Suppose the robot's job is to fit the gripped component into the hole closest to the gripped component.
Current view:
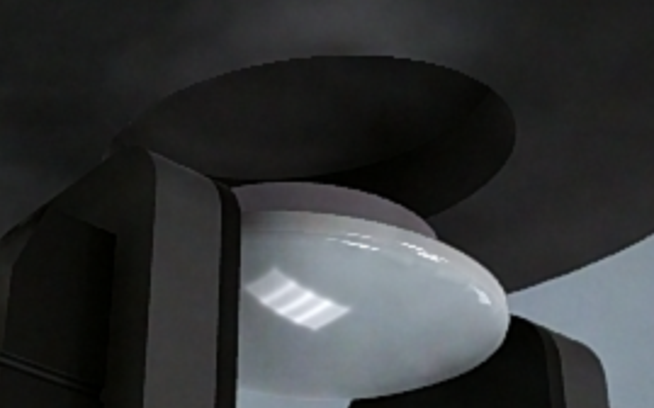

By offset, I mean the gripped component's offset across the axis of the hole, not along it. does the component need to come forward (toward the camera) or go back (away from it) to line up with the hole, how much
forward, 3.5 mm
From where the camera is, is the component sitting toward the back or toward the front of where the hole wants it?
back
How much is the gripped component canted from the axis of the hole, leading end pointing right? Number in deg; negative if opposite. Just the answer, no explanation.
10.4
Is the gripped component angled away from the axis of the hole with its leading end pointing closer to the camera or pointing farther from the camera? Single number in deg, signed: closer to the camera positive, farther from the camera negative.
-1.8
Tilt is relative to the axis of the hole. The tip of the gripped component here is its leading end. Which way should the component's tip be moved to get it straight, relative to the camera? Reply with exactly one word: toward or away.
toward
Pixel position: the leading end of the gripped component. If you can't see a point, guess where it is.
(307, 242)
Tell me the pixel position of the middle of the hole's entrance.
(307, 163)
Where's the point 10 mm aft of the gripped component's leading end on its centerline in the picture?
(296, 369)
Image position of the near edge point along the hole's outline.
(295, 58)
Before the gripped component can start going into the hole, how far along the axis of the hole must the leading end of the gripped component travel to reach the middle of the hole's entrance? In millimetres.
4.7 mm
